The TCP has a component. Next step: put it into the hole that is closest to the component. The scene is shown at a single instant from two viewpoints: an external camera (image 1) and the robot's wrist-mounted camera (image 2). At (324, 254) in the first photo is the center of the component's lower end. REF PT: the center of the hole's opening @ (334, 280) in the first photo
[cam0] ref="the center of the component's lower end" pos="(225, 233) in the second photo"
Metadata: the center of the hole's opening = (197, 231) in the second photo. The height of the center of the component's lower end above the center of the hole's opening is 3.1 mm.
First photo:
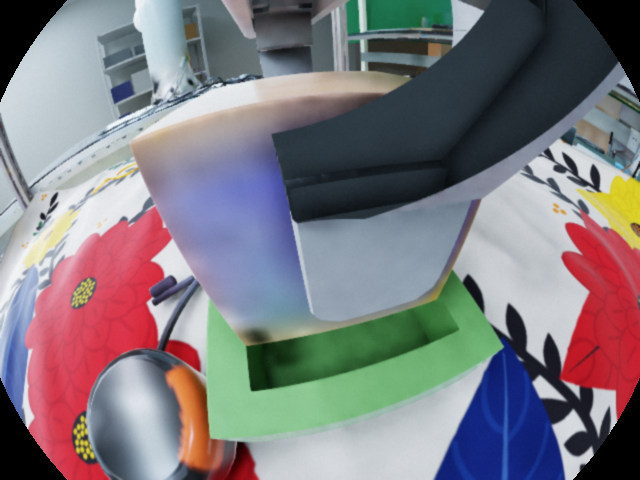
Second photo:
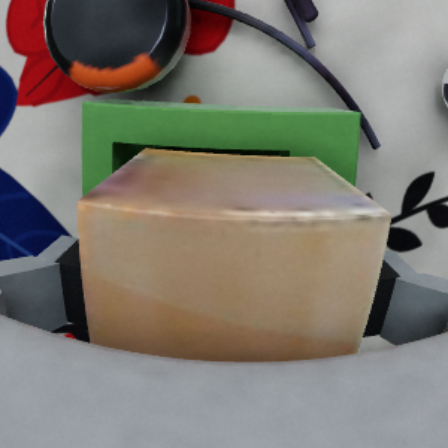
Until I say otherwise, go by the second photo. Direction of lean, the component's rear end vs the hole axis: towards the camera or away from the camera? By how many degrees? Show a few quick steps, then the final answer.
If it were straight, the component would be seen about 24° from end-on
It's seen about 25° from end-on
Its rear end leans 25 - 24 = 1° away from the camera, so its leading end points towards the camera
Answer: 1° away
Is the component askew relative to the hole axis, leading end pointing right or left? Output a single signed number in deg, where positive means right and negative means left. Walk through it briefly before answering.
Leading end at (225, 233)
50 mm back along its center line: (227, 320)
If it were straight, that would be at (229, 320)
The difference has a component of 2.1 px left
At about 4.57 px/mm, that's 2.1 / 4.57 = 0.5 mm
Its rear end leans asin(0.5 / 50) = 1° that way, so its leading end points right
Answer: 1
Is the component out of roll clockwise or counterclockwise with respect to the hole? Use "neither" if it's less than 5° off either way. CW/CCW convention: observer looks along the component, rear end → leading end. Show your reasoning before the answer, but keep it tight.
Across its leading end, its midline runs from (143, 226) to (307, 234)
Matched to the hole, that would run from (143, 227) to (307, 232)
So it's rolled about 1° clockwise
Answer: neither
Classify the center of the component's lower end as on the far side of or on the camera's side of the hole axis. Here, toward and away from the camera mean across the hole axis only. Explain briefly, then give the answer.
The second photo: leading end at (225, 233), hole at (197, 231)
The first photo: leading end at (324, 254), hole at (334, 280)
Let g be the gap along the axis, d the offset away from the second photo's camera, and s the offset to the right in the second photo
s ≈ 10.0 mm
In the second photo it looks -0.6 mm out along the axis: 0.41 g + 0.91 d - 0.09 s = -0.6
In the first photo it looks 9.4 mm out along the axis: 0.61 g + 0.18 d + 0.77 s = 9.4
Solving: g = 3.1 mm, d = -1.1 mm
Answer: camera's side
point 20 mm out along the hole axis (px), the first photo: (332, 236)
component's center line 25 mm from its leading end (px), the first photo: (320, 194)
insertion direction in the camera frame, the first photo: [0.07, 0.74, 0.67]
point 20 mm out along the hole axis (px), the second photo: (193, 256)
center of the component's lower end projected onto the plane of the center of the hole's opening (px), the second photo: (225, 230)
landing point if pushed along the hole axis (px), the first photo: (324, 260)
